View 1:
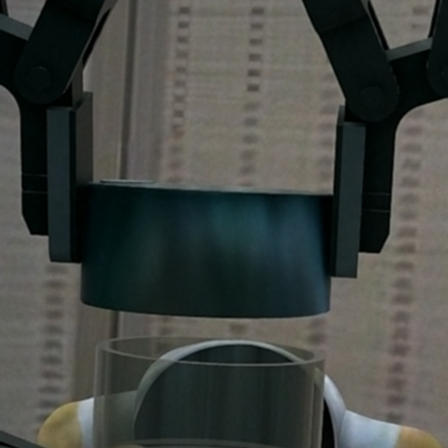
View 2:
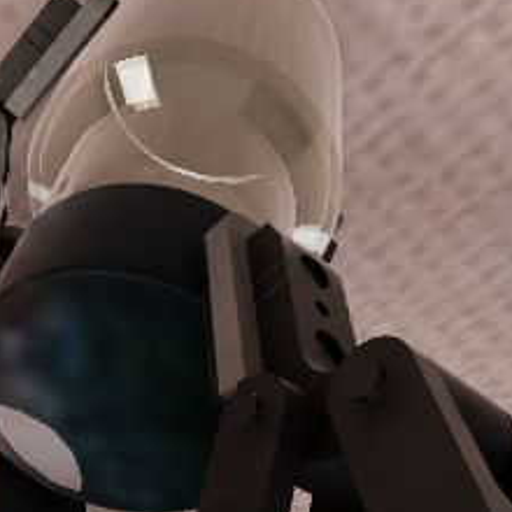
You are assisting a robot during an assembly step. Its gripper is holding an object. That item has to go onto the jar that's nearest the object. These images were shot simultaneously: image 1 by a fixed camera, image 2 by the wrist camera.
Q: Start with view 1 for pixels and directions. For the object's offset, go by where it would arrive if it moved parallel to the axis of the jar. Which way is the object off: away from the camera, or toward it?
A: toward
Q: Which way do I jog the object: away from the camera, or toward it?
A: away
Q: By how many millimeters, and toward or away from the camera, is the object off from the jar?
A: 1.3 mm toward the camera.
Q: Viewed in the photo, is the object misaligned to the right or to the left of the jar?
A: Left
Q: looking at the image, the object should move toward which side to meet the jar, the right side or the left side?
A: the right side
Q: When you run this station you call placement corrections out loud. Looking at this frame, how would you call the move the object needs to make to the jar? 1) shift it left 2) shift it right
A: 2
